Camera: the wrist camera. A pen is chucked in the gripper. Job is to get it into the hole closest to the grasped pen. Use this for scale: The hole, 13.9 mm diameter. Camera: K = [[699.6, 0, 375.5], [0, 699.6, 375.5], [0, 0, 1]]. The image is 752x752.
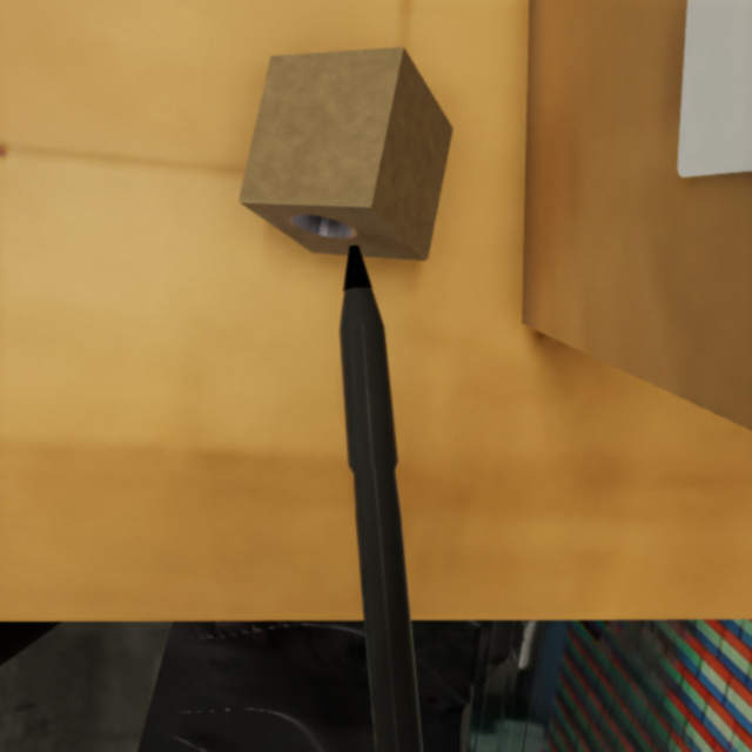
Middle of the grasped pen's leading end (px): [353, 246]
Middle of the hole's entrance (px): [322, 226]
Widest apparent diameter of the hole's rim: 63 px
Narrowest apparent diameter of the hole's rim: 18 px
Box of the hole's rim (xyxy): [291, 214, 353, 237]
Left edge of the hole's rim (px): [291, 219]
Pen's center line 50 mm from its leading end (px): [373, 473]
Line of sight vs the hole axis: 73°
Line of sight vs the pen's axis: 77°
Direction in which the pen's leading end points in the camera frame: [-0.09, -1.00, 0.04]
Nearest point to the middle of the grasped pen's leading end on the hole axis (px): [319, 240]
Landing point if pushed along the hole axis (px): [356, 232]
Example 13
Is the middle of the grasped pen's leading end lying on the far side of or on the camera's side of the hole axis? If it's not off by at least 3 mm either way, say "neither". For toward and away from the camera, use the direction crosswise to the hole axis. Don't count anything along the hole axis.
neither
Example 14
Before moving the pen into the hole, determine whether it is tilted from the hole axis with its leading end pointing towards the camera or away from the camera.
Towards
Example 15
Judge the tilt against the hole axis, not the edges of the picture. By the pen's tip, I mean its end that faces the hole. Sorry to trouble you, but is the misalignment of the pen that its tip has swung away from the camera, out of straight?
No
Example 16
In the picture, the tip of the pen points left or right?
left
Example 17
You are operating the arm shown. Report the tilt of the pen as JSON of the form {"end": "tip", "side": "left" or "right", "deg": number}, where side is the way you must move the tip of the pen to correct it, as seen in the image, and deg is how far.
{"end": "tip", "side": "right", "deg": 16}
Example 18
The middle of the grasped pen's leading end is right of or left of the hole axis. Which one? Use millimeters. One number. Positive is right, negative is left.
7.6
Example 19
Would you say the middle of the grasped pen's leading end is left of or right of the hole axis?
Right
